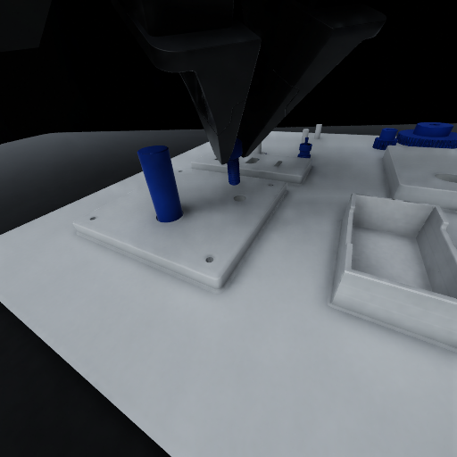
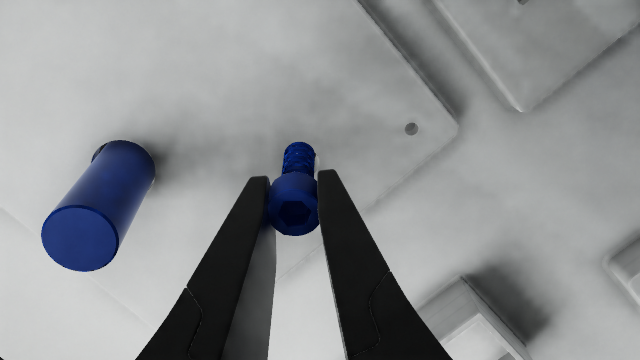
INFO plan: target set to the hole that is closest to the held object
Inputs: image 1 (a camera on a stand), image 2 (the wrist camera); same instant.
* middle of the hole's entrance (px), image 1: (239, 198)
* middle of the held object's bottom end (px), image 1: (234, 182)
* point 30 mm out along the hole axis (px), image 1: (238, 155)
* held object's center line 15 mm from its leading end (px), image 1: (233, 162)
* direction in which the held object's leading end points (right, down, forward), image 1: [0.08, 0.70, 0.71]
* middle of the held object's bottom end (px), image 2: (299, 154)
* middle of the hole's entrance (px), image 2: (303, 163)
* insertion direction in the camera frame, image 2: [-0.07, -0.37, 0.93]
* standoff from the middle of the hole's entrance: 10.0 mm
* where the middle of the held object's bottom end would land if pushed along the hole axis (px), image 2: (298, 142)
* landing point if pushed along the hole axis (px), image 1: (234, 194)

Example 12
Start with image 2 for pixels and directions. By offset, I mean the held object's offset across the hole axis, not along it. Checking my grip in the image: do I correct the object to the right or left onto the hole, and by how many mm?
Right, 0.6 mm

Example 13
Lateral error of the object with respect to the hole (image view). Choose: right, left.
Left

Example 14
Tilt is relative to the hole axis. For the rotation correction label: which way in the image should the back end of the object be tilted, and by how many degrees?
Right, 5.7°

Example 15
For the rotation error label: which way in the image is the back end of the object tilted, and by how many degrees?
Left, 5.7°

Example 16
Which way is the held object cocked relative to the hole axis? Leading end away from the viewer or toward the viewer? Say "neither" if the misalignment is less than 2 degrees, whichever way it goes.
toward

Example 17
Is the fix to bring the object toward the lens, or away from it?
Away from the lens, 6.3 mm.

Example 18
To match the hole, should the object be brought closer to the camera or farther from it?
Farther

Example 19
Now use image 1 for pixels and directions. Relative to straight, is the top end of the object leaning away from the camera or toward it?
It leans 9.5 degrees toward the camera.

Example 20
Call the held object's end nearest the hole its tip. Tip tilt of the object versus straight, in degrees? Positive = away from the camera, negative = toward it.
+9.5°
